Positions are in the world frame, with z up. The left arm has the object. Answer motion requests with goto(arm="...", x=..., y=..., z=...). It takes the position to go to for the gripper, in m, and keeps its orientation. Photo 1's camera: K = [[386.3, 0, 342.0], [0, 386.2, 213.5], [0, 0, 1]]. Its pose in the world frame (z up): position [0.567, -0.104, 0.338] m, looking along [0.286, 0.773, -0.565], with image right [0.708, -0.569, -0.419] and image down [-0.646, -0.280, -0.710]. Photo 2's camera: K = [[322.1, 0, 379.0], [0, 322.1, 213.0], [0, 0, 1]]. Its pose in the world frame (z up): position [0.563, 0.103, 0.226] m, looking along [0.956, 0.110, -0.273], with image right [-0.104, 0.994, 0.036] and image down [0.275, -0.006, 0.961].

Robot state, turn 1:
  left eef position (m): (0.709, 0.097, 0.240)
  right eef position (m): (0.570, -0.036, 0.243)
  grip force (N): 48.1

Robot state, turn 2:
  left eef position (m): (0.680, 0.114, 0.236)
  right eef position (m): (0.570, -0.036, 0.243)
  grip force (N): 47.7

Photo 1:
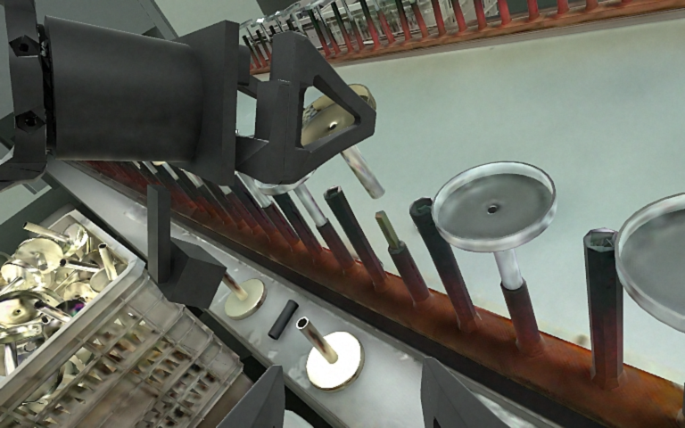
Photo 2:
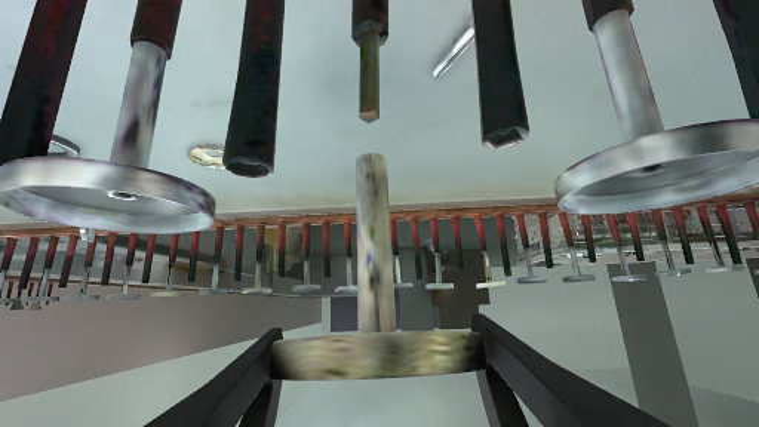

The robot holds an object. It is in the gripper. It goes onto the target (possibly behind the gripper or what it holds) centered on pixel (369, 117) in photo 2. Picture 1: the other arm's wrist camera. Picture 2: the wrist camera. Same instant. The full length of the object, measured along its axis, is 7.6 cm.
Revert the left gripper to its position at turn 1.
goto(arm="left", x=0.709, y=0.097, z=0.240)
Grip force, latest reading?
47.7 N
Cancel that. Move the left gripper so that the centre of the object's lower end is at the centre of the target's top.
goto(arm="left", x=0.673, y=0.113, z=0.221)
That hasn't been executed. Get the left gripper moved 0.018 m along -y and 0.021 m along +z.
goto(arm="left", x=0.680, y=0.096, z=0.257)
